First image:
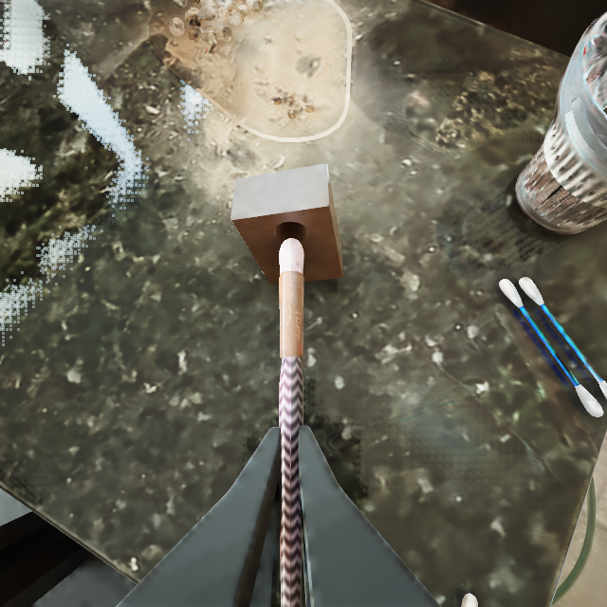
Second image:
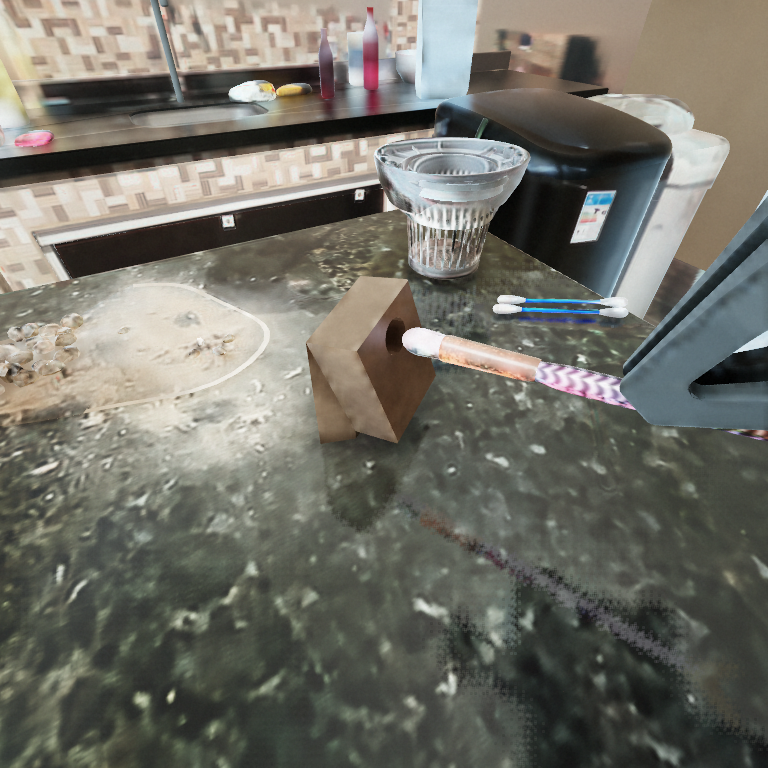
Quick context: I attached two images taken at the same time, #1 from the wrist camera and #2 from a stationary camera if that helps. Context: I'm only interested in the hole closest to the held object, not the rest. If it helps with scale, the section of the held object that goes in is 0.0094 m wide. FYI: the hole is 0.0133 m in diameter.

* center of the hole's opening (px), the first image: (290, 233)
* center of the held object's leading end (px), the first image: (291, 239)
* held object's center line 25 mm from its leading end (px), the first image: (291, 299)
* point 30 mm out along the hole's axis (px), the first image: (289, 301)
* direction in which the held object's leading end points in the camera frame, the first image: [-0.01, -0.94, 0.34]
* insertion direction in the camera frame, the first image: [0.00, -0.90, 0.45]
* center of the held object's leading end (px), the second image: (403, 337)
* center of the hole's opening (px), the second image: (395, 336)
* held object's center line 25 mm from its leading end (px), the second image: (470, 354)
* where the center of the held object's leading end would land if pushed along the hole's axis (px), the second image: (396, 336)
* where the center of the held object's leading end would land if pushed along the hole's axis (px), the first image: (291, 233)
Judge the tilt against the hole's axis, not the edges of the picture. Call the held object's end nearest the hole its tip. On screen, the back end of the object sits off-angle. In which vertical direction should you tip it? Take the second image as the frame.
Up
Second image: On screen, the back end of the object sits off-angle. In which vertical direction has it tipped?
Down
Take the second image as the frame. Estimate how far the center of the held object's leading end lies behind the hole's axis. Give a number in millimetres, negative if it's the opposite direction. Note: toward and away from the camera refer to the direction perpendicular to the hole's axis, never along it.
0.4
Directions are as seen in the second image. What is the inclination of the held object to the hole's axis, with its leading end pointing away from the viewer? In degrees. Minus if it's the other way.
-4
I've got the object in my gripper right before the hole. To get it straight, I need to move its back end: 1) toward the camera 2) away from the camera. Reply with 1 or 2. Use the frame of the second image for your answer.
1
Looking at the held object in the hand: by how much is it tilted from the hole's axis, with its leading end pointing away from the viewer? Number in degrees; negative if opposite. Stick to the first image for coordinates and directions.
-7
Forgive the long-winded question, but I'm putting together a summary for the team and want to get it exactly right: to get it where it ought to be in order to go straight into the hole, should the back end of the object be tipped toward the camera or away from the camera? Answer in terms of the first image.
Toward
